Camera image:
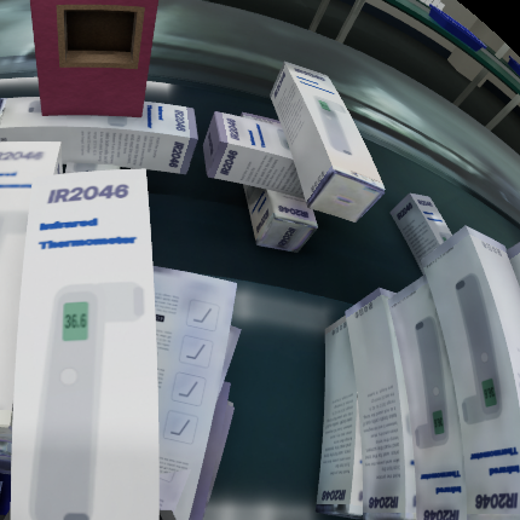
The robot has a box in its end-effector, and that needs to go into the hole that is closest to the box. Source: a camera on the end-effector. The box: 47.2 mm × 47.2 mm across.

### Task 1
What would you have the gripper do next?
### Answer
Roll the box 8° clockwise, as seen from its rear end. Move the box 10.3 mm toward the camera. Then slide it straight in.

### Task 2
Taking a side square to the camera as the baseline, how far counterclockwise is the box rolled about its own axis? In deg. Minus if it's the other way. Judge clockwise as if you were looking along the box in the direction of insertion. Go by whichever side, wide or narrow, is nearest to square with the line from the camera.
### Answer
7

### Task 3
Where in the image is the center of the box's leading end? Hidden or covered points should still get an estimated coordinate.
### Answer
(95, 204)

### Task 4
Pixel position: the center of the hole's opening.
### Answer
(99, 37)

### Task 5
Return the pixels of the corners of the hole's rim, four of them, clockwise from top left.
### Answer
(63, 10), (137, 11), (131, 64), (65, 62)

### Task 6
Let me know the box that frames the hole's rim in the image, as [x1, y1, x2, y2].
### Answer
[63, 10, 137, 64]

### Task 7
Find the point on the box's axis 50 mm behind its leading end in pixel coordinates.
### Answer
(94, 294)

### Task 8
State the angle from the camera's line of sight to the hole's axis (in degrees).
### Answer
24°

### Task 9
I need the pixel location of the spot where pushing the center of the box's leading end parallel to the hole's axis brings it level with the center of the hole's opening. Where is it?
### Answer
(99, 48)
